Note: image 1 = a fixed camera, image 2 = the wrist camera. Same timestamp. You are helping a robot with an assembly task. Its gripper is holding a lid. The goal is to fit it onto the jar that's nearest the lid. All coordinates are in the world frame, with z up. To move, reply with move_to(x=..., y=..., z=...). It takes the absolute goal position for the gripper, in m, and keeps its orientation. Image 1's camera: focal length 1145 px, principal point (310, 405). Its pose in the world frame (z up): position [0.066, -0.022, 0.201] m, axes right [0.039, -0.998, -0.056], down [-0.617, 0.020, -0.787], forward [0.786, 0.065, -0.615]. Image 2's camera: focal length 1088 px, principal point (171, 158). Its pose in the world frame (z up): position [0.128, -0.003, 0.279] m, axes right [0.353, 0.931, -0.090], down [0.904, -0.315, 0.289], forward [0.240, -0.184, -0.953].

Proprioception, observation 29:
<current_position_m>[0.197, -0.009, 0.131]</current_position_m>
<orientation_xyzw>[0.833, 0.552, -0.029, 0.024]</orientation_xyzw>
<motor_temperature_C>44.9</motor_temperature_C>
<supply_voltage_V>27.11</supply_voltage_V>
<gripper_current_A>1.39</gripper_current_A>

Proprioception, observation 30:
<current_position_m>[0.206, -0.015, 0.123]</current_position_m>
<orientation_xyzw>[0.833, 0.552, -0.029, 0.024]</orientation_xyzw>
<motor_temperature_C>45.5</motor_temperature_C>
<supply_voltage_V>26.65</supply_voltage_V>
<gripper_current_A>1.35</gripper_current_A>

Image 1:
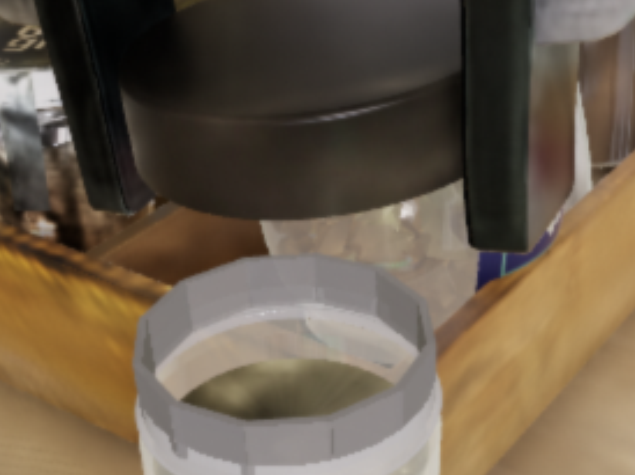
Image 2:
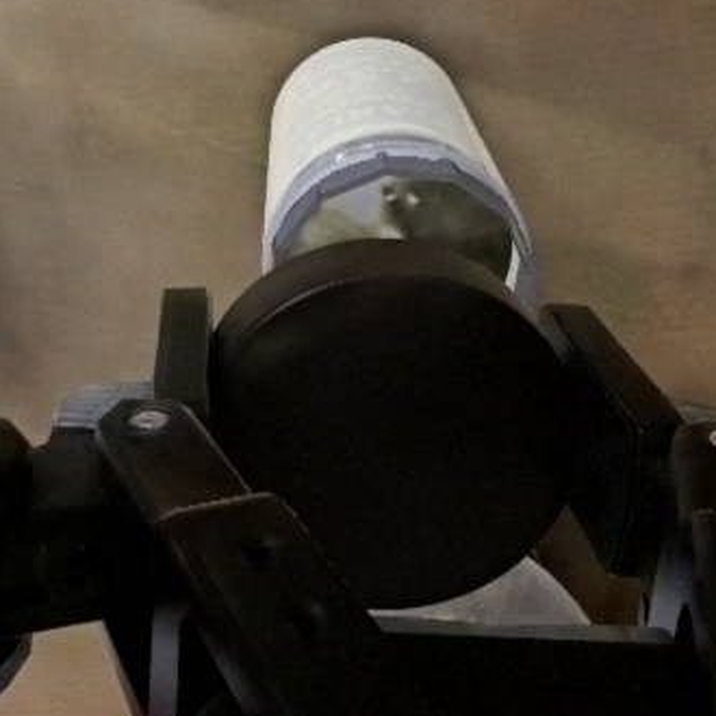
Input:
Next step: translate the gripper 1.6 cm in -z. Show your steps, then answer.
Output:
Now at [0.206, -0.015, 0.123]
Move by [0.000, 0.000, -0.016]
x: 0.206 + 0.000 = 0.206
y: -0.015 + 0.000 = -0.015
z: 0.123 - 0.016 = 0.107
Answer: move_to(x=0.206, y=-0.015, z=0.107)
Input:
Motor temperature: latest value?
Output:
45.5 C
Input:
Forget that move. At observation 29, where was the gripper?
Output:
[0.197, -0.009, 0.131]
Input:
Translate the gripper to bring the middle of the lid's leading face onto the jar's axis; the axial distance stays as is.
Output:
move_to(x=0.206, y=-0.007, z=0.123)
